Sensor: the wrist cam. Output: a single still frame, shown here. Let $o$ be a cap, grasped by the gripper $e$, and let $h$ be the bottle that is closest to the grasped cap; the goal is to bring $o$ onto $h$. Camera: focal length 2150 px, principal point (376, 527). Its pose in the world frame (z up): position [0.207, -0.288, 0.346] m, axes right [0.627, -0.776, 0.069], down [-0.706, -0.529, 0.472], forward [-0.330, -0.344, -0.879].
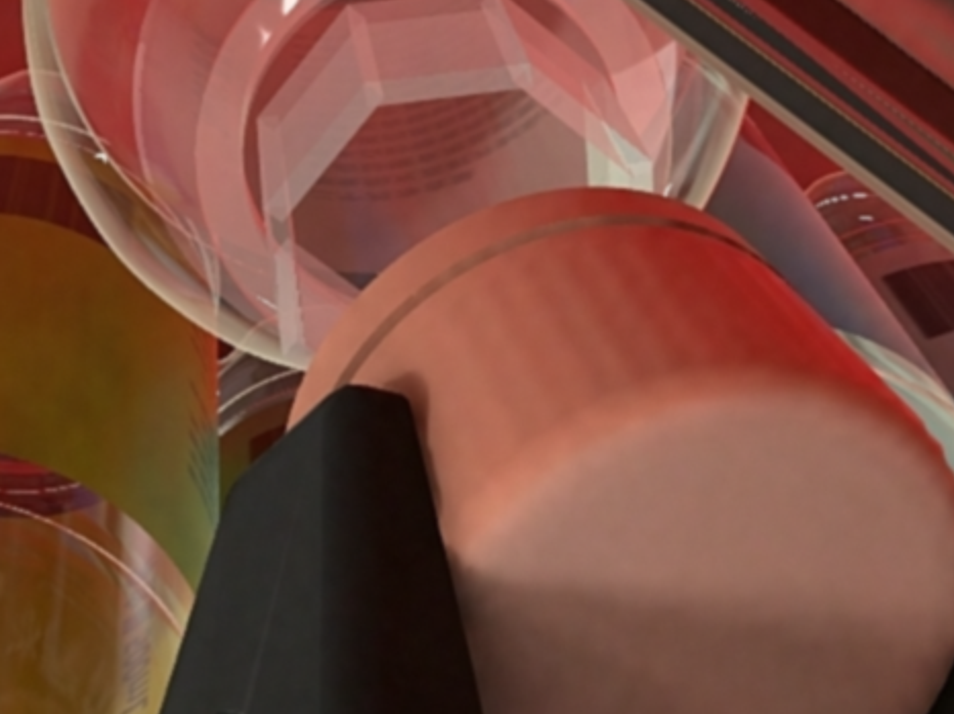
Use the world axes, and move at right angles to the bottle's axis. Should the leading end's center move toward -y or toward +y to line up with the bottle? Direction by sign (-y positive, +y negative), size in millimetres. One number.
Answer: -5
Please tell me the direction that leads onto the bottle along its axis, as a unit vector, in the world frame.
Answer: [0.00, 0.00, -1.00]
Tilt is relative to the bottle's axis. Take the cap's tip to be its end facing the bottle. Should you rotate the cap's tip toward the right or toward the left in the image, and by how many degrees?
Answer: Toward the right, 11°
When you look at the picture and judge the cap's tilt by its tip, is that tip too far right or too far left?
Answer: The tip is too far left.
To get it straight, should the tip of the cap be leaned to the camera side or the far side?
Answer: Lean it 8° to the far side.
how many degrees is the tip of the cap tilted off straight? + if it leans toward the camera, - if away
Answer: +8°
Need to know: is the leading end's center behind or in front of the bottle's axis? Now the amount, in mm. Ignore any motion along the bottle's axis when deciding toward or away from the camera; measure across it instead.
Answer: 5 mm behind
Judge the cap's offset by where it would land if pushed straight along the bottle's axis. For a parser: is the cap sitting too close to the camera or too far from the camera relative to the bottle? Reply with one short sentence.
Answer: It is too far from the camera.
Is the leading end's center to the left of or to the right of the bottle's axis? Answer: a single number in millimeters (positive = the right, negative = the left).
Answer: 2
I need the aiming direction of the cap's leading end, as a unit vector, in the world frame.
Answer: [-0.08, 0.21, -0.97]
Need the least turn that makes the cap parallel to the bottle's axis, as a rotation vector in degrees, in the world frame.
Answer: [-12, -5, 0]
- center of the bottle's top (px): (464, 260)
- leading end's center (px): (549, 445)
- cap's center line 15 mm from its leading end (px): (658, 597)
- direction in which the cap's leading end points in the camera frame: [-0.28, -0.51, 0.81]
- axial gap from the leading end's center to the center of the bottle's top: 15 mm
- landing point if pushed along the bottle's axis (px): (513, 332)
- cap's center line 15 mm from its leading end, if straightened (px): (593, 585)
